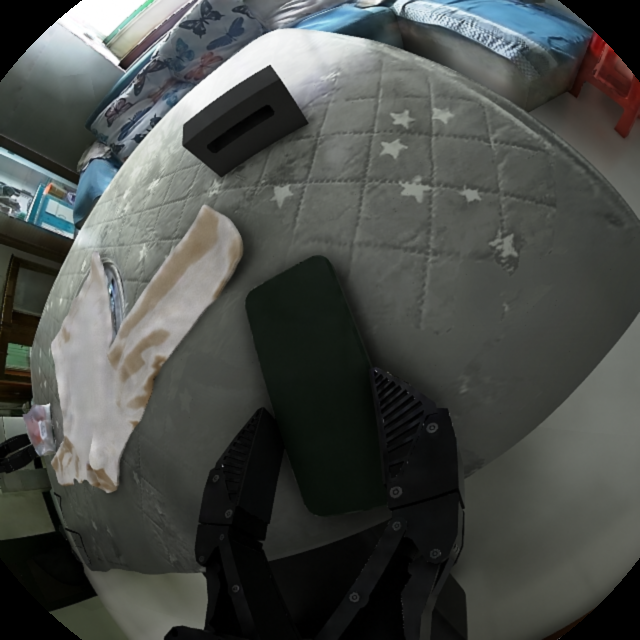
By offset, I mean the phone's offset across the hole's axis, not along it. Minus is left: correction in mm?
-1.8 mm

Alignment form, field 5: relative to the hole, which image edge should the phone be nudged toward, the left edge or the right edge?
Left edge

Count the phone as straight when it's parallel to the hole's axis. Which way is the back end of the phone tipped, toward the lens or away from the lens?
Toward the lens

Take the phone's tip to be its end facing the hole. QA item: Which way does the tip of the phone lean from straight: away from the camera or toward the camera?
The tip leans 2° away from the camera.

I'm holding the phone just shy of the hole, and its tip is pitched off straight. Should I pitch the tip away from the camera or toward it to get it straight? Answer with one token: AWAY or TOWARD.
TOWARD

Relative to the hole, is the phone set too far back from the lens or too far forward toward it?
Too far back from the lens, 26.1 mm.

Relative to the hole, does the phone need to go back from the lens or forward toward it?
Forward toward the lens, 26.1 mm.

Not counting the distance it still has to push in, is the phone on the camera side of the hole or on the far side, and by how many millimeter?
On the far side, 26.1 mm.
